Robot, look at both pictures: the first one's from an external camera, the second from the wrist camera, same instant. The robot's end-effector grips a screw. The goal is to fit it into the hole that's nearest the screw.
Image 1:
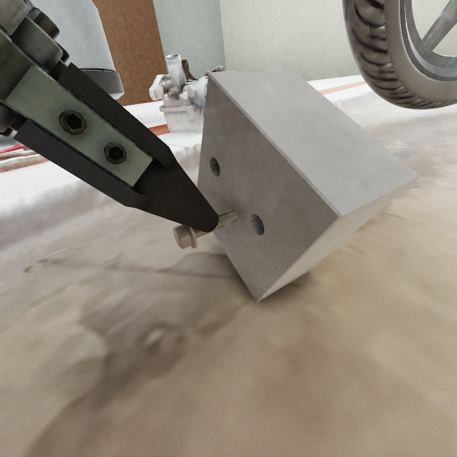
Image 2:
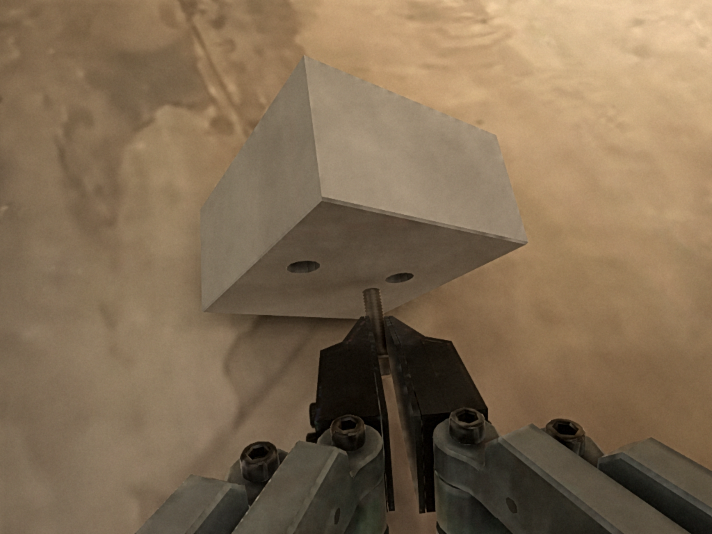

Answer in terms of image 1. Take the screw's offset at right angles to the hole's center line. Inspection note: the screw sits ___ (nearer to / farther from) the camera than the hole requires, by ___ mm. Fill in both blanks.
Farther from, 7.1 mm
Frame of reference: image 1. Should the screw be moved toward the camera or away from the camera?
toward the camera
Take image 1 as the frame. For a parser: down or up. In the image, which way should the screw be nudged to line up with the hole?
down
